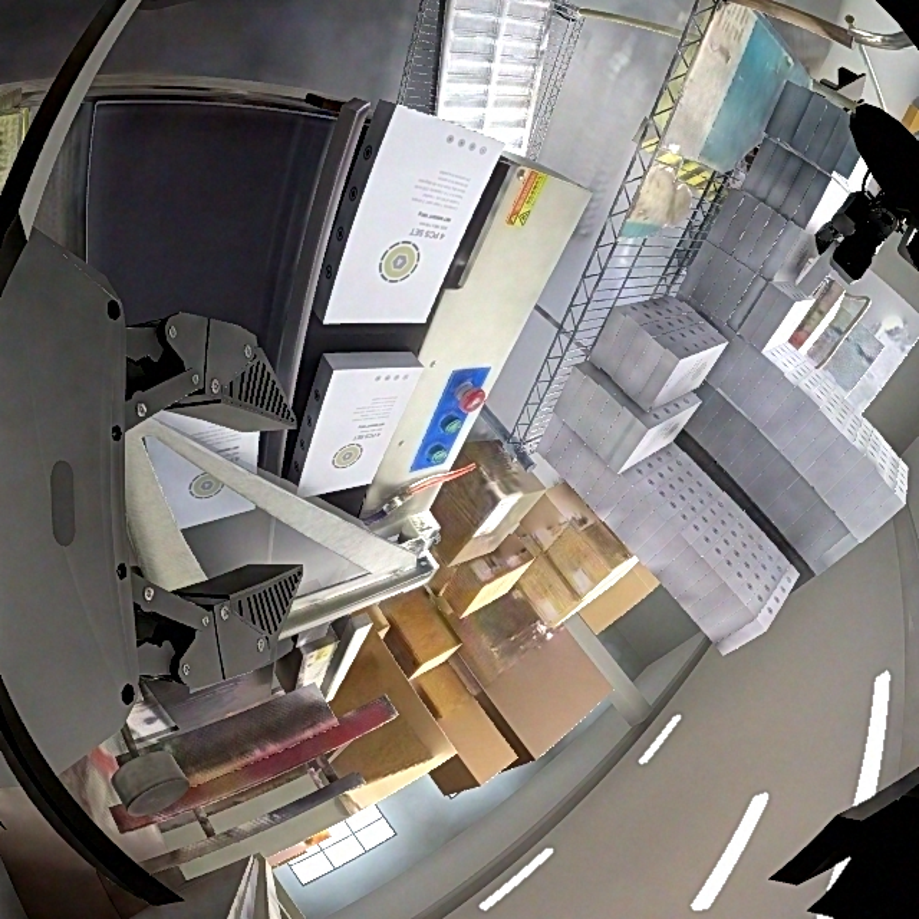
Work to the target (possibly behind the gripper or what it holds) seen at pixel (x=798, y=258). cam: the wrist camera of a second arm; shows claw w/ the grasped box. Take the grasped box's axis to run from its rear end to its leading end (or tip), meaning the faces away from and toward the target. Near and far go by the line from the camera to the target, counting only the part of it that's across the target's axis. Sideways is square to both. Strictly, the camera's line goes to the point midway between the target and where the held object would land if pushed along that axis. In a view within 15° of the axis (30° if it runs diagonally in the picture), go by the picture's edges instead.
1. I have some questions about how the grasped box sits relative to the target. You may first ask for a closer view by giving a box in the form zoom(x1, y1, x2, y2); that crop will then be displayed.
zoom(750, 200, 900, 350)
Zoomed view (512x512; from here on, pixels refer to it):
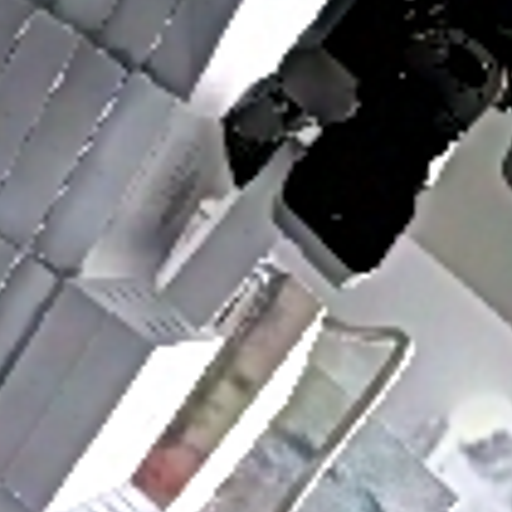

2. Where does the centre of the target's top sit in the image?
(166, 198)

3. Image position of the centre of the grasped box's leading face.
(219, 211)

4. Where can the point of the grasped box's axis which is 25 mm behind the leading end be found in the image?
(252, 244)

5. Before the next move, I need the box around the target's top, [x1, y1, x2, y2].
[72, 100, 245, 281]

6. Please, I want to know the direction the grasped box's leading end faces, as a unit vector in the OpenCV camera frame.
[-0.66, -0.71, 0.23]

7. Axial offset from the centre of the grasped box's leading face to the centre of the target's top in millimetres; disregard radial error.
Can't tell exactly from this far: roughly 0 to 38 mm. A closer look would help.

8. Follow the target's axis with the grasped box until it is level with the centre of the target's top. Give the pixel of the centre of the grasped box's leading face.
(180, 181)

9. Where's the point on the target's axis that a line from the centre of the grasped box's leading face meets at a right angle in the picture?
(206, 229)

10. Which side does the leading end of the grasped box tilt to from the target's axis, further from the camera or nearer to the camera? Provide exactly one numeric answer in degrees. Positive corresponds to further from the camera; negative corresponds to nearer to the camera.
-11.6

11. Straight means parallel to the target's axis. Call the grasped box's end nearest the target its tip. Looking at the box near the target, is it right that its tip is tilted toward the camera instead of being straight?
Yes

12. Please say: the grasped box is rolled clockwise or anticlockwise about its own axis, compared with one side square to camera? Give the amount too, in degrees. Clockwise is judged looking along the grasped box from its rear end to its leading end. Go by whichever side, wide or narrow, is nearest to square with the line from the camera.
clockwise, 1.6°

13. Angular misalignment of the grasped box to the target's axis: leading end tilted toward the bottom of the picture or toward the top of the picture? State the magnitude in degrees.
up, 6.7°

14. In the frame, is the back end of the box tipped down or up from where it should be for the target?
down

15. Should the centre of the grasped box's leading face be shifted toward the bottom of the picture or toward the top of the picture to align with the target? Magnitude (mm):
Hard to tell from this view: probably between 8.0 mm down and 20.0 mm down. I'd look again from closer, or from another side.

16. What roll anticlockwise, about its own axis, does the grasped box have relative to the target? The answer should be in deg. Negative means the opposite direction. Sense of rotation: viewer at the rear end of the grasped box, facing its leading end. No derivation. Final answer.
-7.4
